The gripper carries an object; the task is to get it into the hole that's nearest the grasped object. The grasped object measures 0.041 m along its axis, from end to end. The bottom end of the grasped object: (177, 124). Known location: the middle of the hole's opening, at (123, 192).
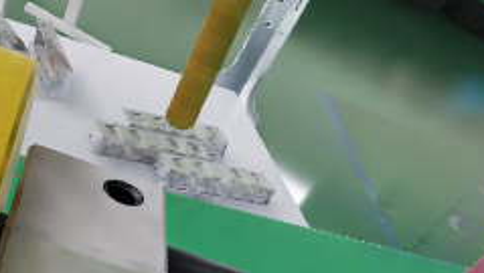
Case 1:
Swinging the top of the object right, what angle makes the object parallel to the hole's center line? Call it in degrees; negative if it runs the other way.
2

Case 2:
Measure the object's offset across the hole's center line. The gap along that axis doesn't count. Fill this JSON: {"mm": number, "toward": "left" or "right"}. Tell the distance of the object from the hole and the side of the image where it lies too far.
{"mm": 3, "toward": "right"}

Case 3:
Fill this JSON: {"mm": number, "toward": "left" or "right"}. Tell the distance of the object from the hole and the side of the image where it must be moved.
{"mm": 3, "toward": "left"}

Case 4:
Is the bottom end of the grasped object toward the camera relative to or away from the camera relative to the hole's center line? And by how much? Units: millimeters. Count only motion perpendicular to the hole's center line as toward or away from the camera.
0 mm
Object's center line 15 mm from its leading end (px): (221, 25)
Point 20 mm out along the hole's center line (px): (172, 83)
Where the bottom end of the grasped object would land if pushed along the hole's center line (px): (140, 201)
